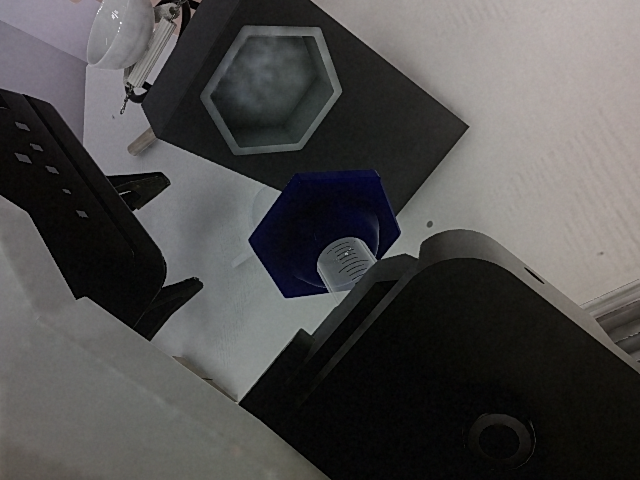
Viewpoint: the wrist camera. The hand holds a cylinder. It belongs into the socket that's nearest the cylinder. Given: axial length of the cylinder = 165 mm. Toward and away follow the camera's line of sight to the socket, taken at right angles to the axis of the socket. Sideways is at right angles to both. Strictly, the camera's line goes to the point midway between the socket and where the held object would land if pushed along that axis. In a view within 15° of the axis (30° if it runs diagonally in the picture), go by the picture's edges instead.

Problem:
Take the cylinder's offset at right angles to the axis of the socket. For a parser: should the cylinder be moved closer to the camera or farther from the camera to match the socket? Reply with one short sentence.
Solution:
It should be moved closer to the camera.
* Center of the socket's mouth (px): (275, 94)
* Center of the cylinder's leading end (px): (325, 232)
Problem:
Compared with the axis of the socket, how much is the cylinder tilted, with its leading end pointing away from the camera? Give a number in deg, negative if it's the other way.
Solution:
+7
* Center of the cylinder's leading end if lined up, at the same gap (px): (366, 197)
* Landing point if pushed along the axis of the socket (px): (244, 121)
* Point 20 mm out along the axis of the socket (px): (291, 113)
